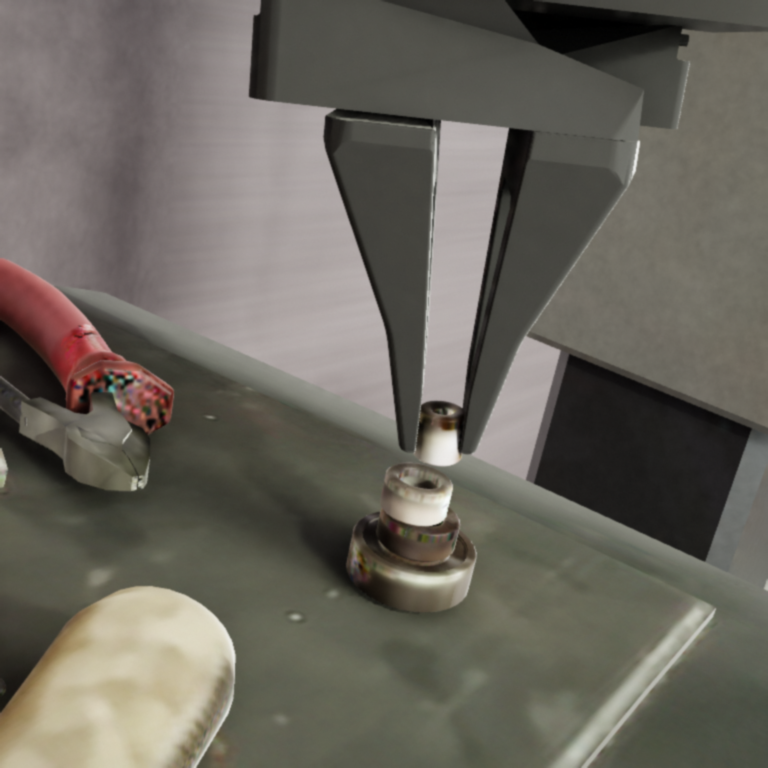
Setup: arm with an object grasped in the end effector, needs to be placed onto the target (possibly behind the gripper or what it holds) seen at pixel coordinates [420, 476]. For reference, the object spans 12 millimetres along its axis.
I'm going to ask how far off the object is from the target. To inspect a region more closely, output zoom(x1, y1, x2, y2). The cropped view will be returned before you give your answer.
zoom(340, 350, 510, 520)
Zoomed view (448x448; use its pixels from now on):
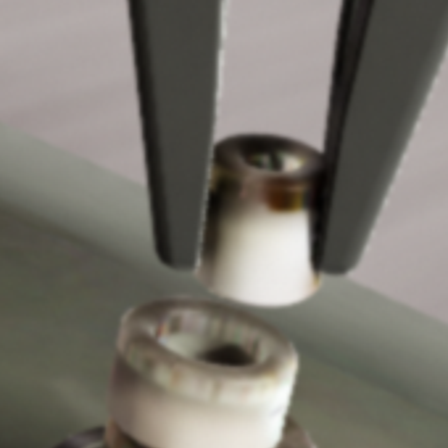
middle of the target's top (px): [211, 333]
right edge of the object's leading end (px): [320, 291]
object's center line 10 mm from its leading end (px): [269, 176]
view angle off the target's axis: 65°
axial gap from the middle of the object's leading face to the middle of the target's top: 6.4 mm
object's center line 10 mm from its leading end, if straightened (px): [278, 177]
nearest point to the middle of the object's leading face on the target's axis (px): [226, 268]
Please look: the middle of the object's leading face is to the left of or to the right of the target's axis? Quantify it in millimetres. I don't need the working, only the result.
right, 2.6 mm
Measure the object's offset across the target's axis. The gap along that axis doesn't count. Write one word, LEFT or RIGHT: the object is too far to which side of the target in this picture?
RIGHT
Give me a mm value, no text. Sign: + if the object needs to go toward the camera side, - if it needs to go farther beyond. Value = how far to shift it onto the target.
-1.3
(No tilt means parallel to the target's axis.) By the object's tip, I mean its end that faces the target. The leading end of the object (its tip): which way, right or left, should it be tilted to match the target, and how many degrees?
Left, 5°
